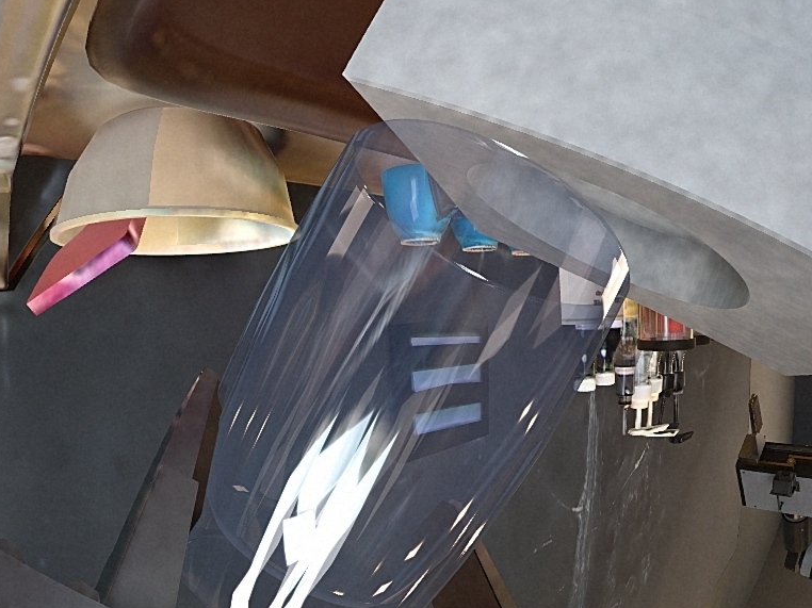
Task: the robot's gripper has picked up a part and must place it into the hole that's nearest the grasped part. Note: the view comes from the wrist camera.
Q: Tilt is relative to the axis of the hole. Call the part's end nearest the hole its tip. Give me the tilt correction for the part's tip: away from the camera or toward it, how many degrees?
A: Toward the camera, 13.9°

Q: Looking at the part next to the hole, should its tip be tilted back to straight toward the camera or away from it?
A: Its tip should be tilted back toward the camera.

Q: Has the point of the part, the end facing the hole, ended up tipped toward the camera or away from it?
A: Away from it

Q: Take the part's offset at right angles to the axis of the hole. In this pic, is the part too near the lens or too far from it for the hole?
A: Too near

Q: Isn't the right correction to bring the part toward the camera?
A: No

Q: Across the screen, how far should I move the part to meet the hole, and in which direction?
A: 30.4 mm to the right

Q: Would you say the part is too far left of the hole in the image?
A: Yes
